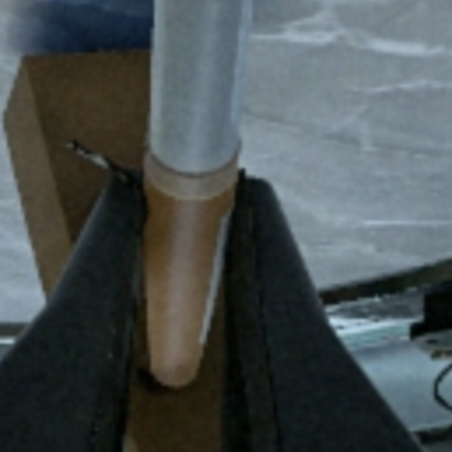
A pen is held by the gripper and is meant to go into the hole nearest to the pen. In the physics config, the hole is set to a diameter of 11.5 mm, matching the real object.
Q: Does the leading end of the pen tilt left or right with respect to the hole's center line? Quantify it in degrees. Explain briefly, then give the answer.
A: Leading end at (174, 369)
50 mm back along its center line: (184, 261)
If it were straight, that would be at (287, 309)
The difference has a component of 93.0 px left
At about 5.93 px/mm, that's 93.0 / 5.93 = 15.7 mm
Its rear end leans asin(15.7 / 50) = 18° that way, so its leading end points right
=> right, 18 degrees
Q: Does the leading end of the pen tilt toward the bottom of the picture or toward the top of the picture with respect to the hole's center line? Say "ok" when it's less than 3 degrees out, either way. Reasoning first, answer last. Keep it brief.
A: Leading end at (174, 369)
50 mm back along its center line: (184, 261)
If it were straight, that would be at (287, 309)
The difference has a component of 46.0 px toward the top of the picture
At about 5.83 px/mm, that's 46.0 / 5.83 = 7.9 mm
Its rear end leans asin(7.9 / 50) = 9° that way, so its leading end points toward the bottom of the picture
=> down
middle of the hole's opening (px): (161, 372)
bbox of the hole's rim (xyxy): [137, 349, 185, 396]
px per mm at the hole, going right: 4.3
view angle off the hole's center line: 22 degrees
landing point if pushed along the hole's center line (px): (160, 375)
